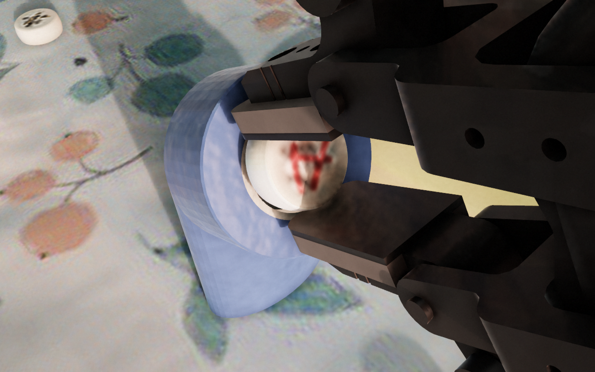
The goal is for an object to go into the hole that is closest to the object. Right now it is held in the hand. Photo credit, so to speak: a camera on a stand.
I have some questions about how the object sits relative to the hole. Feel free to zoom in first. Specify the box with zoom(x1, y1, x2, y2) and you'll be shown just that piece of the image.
zoom(150, 20, 390, 260)
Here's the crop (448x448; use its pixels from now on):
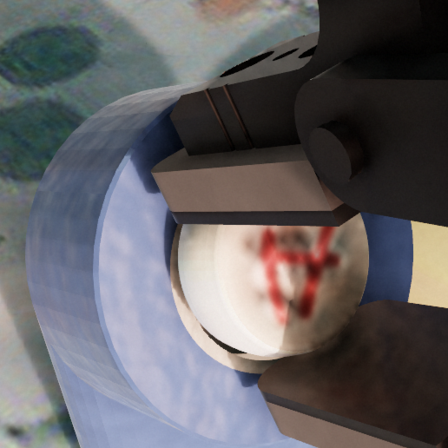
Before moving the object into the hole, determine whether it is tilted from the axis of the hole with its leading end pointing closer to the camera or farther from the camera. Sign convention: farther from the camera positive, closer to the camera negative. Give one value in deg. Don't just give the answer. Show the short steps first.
If it were straight, the object would be seen about 31° from end-on
It's seen about 36° from end-on
Its back end leans 36 - 31 = 5° farther from the camera, so its leading end points closer to the camera
=> -5
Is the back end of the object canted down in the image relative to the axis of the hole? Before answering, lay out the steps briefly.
Leading end at (252, 258)
10 mm back along its center line: (300, 258)
If it were straight, that would be at (294, 263)
The difference has a component of 6.6 px up in the image
At about 8.19 px/mm, that's 6.6 / 8.19 = 0.8 mm
Its back end leans asin(0.8 / 10) = 5° that way, so its leading end points down in the image
=> No
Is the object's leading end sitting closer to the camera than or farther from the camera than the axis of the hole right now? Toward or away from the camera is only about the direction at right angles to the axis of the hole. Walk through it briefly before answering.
Leading end at (252, 258), hole at (270, 264)
Gap along the axis ≈ 3.2 mm
Pushed straight in, it lands at (240, 256)
Its miss has a component of 30.3 px closer to the camera
Scale that way ≈ 6.43 px/mm
Offset = 30.3 / 6.43 = 4.7 mm
=> Closer
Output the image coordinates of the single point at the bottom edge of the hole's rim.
(256, 360)
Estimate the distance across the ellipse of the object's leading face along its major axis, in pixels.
185 px
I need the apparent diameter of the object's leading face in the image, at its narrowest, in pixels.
150 px
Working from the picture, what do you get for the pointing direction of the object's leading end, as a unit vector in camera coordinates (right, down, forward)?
[-0.60, -0.04, 0.80]
